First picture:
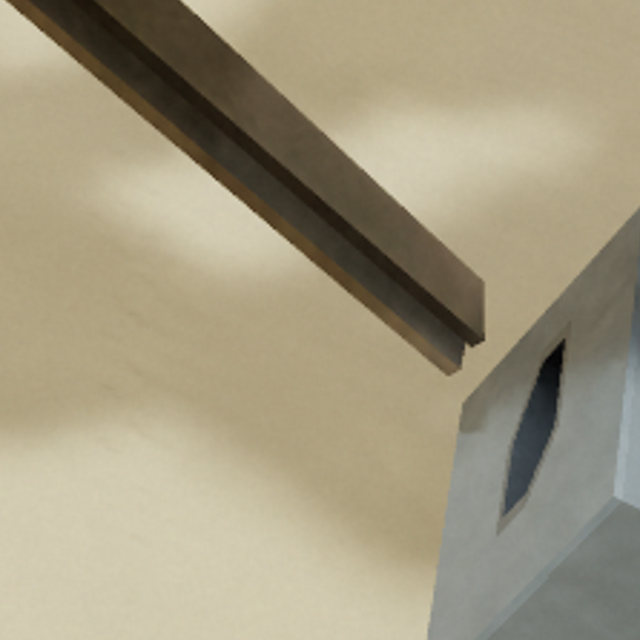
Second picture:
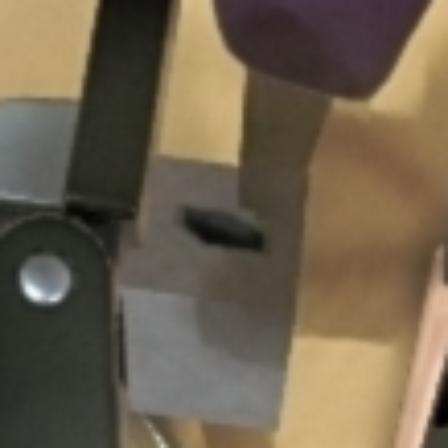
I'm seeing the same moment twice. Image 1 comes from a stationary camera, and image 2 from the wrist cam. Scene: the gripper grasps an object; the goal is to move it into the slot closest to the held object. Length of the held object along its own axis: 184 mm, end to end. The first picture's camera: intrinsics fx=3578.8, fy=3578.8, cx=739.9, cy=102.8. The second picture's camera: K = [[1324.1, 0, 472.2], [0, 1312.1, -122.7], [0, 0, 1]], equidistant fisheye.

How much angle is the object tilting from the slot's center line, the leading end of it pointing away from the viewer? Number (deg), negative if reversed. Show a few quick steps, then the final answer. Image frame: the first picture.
If it were straight, the object would be seen about 73° from end-on
It's seen about 63° from end-on
Its tail end leans 73 - 63 = 10° toward the viewer, so its leading end points away from the viewer
So: 10

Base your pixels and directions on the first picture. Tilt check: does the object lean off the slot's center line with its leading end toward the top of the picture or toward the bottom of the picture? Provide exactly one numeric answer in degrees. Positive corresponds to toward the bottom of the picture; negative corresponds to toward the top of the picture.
13

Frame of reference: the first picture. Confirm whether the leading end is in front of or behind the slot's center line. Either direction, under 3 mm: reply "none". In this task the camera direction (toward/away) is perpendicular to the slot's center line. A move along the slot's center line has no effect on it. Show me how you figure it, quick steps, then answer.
The first picture: leading end at (474, 335), slot at (534, 426)
The second picture: leading end at (263, 213), slot at (222, 229)
Let g be the gap along the axis, d the offset away from the first picture's camera, and s the offset downward in the first picture
s ≈ -4.4 mm
In the first picture it looks 7.6 mm out along the axis: 0.95 g + 0.32 d = 7.6
In the second picture it looks 6.7 mm across the axis (right is positive): 0.78 d - 0.63 s = 6.7
Solving: g = 6.3 mm, d = 5.0 mm
So: Behind
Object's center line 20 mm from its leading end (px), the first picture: (304, 186)
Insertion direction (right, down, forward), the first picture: [0.83, 0.44, 0.33]
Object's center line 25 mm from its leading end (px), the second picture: (271, 164)
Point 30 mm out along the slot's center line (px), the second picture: (230, 124)
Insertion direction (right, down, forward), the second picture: [-0.18, 0.75, 0.63]
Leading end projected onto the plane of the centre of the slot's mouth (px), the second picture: (261, 233)
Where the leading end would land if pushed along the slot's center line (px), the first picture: (540, 368)

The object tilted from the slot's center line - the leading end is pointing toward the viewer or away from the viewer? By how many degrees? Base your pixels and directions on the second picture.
Away, 17°

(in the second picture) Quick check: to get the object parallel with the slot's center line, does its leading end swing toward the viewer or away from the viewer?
Toward

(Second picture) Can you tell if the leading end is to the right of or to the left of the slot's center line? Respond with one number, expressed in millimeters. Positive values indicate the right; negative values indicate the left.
6.7

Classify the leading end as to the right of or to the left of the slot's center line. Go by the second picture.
Right
